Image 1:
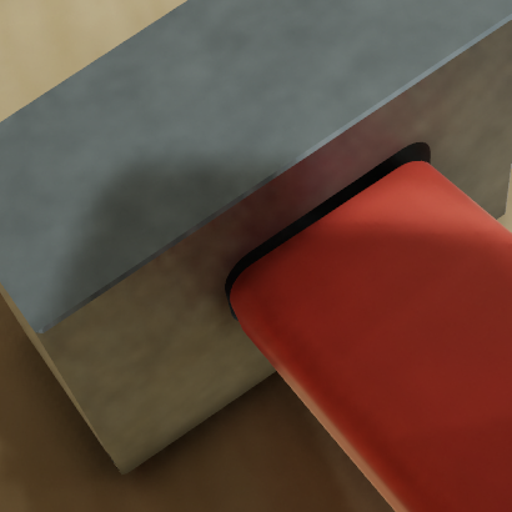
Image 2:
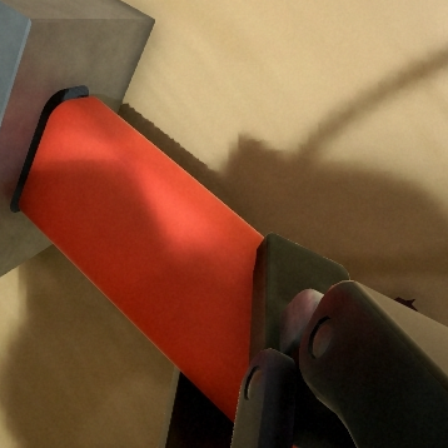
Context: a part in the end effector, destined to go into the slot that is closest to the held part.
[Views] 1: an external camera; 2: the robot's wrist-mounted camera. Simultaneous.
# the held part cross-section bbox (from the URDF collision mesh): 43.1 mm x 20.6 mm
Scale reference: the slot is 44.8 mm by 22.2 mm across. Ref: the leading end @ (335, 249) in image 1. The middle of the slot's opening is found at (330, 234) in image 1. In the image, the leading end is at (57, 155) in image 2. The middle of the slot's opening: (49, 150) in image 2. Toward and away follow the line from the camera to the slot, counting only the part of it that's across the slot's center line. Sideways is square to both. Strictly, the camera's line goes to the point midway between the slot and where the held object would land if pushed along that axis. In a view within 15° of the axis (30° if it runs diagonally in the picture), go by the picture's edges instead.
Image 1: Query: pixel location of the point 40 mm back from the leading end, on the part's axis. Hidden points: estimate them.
(489, 404)

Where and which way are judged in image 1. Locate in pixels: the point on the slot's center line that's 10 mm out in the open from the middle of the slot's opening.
(367, 271)

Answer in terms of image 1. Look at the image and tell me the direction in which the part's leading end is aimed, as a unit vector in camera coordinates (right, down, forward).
[-0.40, -0.58, 0.71]

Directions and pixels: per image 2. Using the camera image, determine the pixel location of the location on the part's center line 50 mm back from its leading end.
(175, 262)

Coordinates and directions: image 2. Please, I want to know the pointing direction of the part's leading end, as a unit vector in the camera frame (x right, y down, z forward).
[-0.72, -0.58, 0.38]

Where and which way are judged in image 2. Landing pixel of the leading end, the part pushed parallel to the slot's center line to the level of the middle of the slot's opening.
(52, 151)

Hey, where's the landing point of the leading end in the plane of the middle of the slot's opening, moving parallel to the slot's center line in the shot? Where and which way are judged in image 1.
(327, 241)

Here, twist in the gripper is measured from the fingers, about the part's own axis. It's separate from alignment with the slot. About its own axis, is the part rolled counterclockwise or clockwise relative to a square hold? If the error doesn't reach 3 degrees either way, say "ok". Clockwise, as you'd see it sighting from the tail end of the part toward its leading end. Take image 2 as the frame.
ok

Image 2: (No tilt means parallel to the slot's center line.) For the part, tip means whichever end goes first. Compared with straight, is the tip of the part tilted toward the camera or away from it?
The tip is tilted 5° away from the camera.

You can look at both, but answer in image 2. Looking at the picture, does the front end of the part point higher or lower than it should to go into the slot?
higher

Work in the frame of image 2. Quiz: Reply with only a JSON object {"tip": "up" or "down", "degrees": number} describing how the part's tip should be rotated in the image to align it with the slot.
{"tip": "down", "degrees": 7}

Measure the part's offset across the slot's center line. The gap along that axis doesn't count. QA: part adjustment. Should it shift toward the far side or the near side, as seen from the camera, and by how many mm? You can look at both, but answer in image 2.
Near side, 1.9 mm

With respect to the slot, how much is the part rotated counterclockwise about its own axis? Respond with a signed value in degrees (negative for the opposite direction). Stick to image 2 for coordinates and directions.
+3

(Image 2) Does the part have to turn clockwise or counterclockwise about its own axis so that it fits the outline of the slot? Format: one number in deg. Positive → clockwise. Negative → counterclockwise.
+3

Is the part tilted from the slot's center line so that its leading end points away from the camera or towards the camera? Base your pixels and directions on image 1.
Away

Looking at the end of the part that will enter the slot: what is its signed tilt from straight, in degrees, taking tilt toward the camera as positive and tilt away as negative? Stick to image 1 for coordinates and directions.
-9°

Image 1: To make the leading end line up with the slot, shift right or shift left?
Right

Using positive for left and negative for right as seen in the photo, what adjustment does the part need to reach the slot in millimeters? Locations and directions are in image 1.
-1.3 mm
